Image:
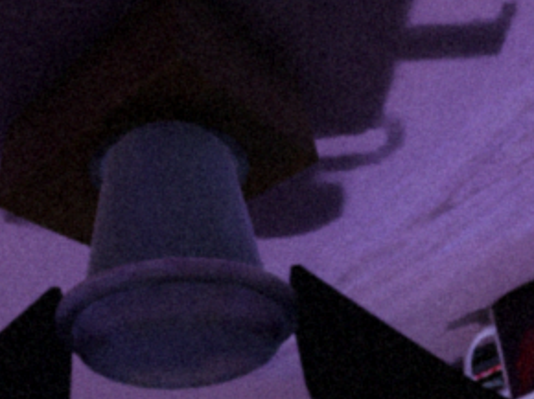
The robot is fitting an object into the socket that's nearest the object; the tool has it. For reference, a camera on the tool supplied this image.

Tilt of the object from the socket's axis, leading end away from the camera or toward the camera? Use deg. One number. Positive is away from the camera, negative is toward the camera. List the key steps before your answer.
If it were straight, the object would be seen about 53° from end-on
It's seen about 46° from end-on
Its rear end leans 53 - 46 = 7° toward the camera, so its leading end points away from the camera
So: +7

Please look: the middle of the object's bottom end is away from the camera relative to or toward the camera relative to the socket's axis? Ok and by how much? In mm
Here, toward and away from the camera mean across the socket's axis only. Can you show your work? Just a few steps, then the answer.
Leading end at [168, 163], socket at [169, 174]
Gap along the axis ≈ 5.7 mm
Pushed straight in, it lands at [168, 141]
Its miss has a component of 32.7 px toward the camera
Scale that way ≈ 2.83 px/mm
Offset = 32.7 / 2.83 = 11.6 mm
So: 11.6 mm toward

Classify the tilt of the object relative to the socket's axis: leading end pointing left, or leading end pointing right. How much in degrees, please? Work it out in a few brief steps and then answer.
Leading end at [168, 163]
30 mm back along its center line: [176, 295]
If it were straight, that would be at [174, 304]
The difference has a component of 2.3 px right
At about 6.07 px/mm, that's 2.3 / 6.07 = 0.4 mm
Its rear end leans asin(0.4 / 30) = 1° that way, so its leading end points left
So: 1° left

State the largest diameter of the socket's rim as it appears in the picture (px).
138

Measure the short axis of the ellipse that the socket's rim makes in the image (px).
82

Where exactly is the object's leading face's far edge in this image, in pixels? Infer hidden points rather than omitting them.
[170, 202]

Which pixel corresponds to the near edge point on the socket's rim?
[167, 128]

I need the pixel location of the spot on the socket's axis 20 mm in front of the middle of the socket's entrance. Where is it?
[172, 253]

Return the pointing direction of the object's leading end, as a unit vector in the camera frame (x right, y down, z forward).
[-0.09, -0.65, 0.76]

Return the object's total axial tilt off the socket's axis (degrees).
7
